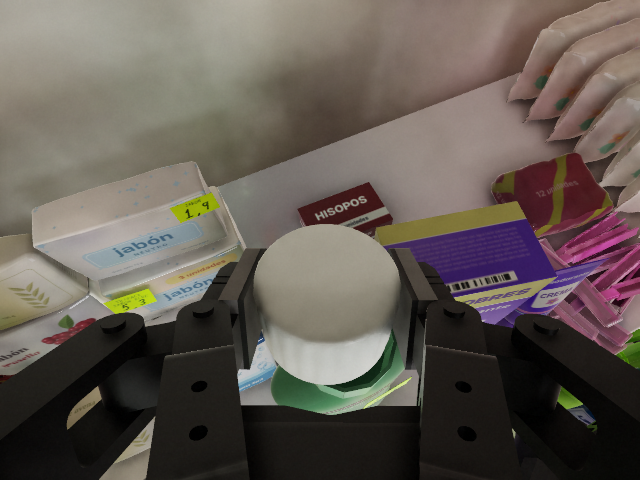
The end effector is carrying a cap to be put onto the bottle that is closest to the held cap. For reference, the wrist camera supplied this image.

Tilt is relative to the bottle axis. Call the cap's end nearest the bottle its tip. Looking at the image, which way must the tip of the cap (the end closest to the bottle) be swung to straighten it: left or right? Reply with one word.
right
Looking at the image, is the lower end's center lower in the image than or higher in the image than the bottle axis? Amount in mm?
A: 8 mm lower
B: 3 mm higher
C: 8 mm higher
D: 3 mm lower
B
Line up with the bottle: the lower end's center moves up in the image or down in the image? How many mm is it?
down, 3 mm
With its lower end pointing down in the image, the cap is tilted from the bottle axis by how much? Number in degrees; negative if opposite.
+9
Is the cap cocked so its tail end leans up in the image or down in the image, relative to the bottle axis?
up
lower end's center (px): (326, 325)
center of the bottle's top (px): (346, 338)
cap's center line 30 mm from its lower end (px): (327, 282)
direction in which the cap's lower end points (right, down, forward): [0.00, 0.59, 0.81]
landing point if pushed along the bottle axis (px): (326, 331)
